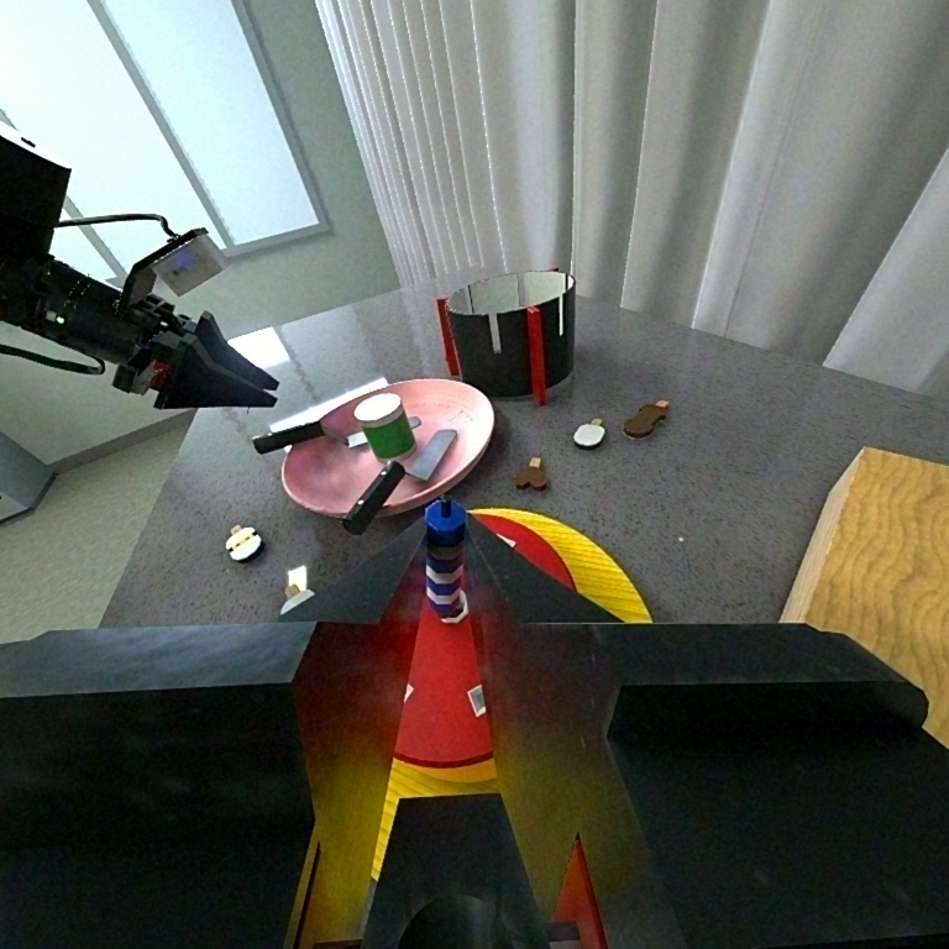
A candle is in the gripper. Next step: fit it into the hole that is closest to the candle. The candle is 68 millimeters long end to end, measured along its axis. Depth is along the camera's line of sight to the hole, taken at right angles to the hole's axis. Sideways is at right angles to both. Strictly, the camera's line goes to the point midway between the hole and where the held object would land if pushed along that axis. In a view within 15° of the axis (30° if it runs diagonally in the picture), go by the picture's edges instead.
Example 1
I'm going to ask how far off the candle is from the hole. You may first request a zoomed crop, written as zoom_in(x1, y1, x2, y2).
zoom_in(370, 560, 500, 690)
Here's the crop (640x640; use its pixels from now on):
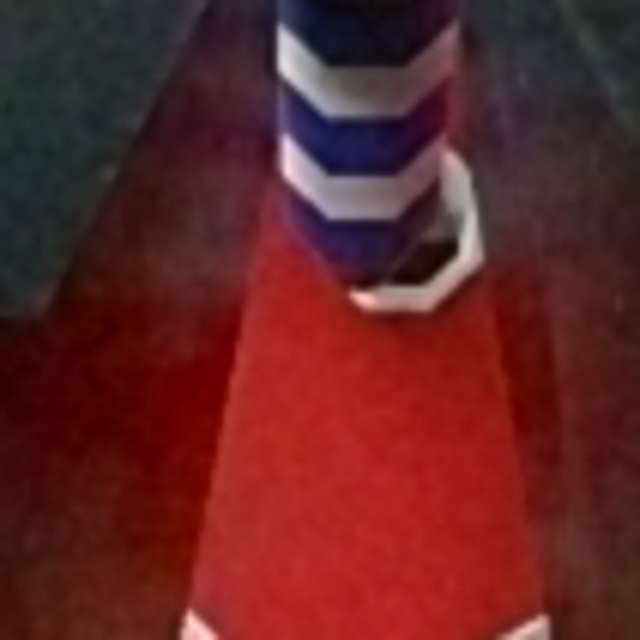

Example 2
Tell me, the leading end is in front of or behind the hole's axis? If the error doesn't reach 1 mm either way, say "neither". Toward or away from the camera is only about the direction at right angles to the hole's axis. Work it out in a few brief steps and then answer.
Leading end at [361, 259], hole at [407, 226]
Gap along the axis ≈ 1.7 mm
Pushed straight in, it lands at [365, 268]
Its miss has a component of 14.8 px toward the viewer
Scale that way ≈ 10.76 px/mm
Offset = 14.8 / 10.76 = 1.4 mm
Answer: In front

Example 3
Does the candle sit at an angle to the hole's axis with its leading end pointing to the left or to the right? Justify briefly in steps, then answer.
Leading end at [361, 259]
30 mm back along its center line: [365, 63]
If it were straight, that would be at [261, 68]
The difference has a component of 96.1 px to the right
At about 14.29 px/mm, that's 96.1 / 14.29 = 6.7 mm
Its back end leans asin(6.7 / 30) = 13° that way, so its leading end points to the left
Answer: Left
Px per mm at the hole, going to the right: 12.0
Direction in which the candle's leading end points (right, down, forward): [-0.07, 0.74, 0.67]
